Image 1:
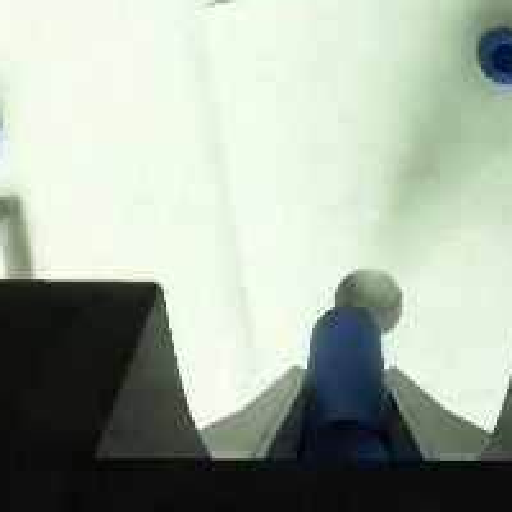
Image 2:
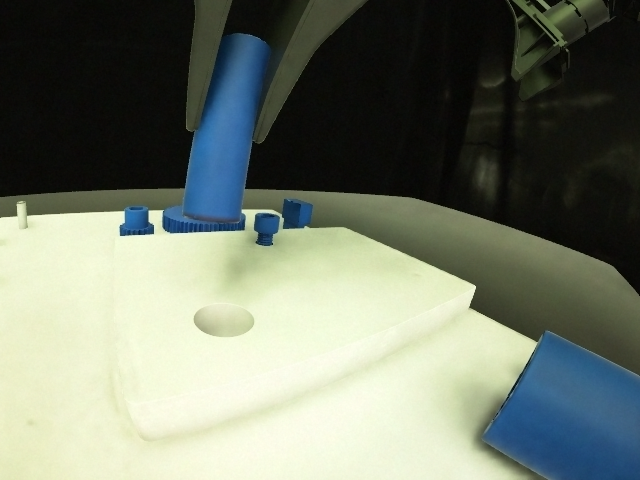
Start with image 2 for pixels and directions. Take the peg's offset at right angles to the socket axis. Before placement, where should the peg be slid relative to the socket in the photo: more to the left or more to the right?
It should be slid more to the right.
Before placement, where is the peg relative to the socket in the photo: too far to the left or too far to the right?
It's too far to the left.
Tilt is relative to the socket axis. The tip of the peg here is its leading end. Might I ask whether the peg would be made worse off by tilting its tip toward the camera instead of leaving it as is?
Yes
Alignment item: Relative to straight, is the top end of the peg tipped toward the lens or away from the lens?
The top end is tipped 10° away from the lens.
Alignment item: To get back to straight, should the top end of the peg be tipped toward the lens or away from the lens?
The top end should be tipped 10° toward the lens.
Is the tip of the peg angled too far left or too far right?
Too far left
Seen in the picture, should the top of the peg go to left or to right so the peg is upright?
left
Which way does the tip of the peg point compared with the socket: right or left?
Left
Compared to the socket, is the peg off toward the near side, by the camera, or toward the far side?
Toward the far side, 5 mm.
